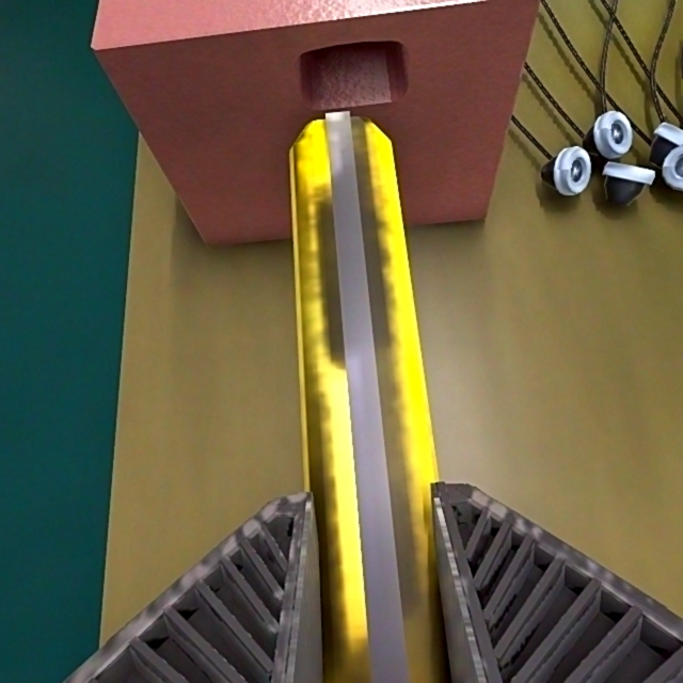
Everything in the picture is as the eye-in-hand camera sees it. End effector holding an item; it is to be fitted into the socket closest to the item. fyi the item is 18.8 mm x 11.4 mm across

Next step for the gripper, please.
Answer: Twist the item 3° counterclockwise, as seen from its tail end. Shift the item 3.5 mm right and 3.5 mm closer to the camera. Then slide it straight in.
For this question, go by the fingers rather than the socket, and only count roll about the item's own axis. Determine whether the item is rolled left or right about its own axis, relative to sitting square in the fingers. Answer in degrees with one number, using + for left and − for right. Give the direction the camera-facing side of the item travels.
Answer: -1
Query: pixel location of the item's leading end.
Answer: [339, 136]
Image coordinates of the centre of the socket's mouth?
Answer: [352, 76]
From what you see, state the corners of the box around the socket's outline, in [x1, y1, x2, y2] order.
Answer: [294, 41, 409, 109]
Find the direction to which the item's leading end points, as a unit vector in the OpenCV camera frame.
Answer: [-0.07, -0.92, 0.39]
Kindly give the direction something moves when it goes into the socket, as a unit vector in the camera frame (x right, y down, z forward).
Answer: [-0.05, -0.91, 0.40]
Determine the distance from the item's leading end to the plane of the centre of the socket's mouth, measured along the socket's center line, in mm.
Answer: 11.3 mm
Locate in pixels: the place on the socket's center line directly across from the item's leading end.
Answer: [356, 120]
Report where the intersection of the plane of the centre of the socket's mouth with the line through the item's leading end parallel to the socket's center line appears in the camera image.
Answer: [336, 93]
